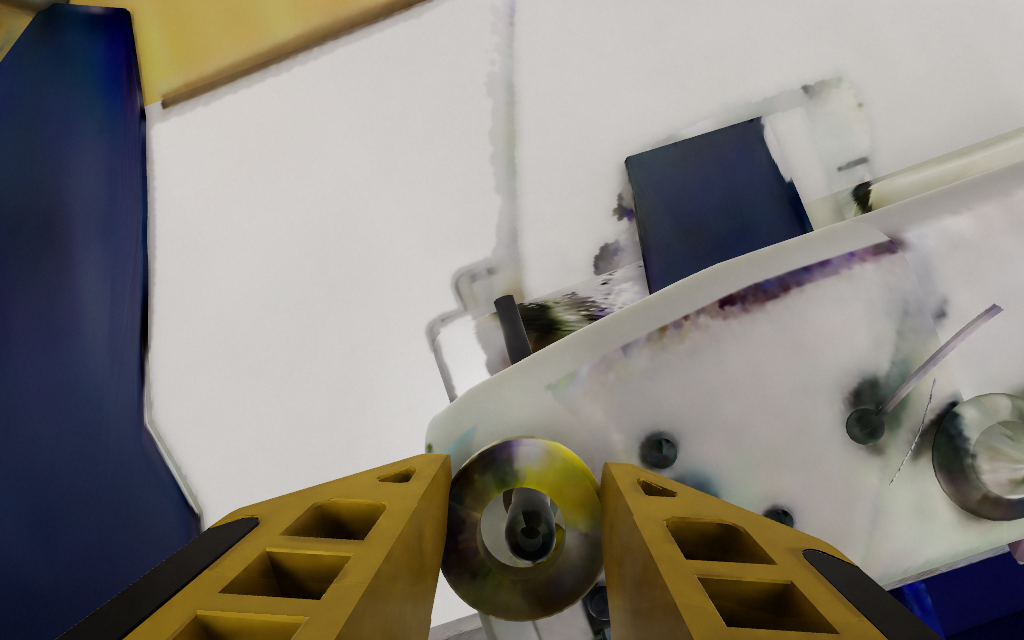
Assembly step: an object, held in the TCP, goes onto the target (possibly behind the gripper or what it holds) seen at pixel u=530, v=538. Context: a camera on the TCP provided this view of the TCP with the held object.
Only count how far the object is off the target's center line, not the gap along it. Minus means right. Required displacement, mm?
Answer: -2.3 mm
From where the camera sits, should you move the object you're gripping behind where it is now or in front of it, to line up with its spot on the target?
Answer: Behind
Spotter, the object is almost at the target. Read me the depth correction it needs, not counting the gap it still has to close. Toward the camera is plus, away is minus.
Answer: -4.3 mm
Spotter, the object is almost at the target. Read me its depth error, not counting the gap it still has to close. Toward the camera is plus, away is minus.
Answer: +4.3 mm
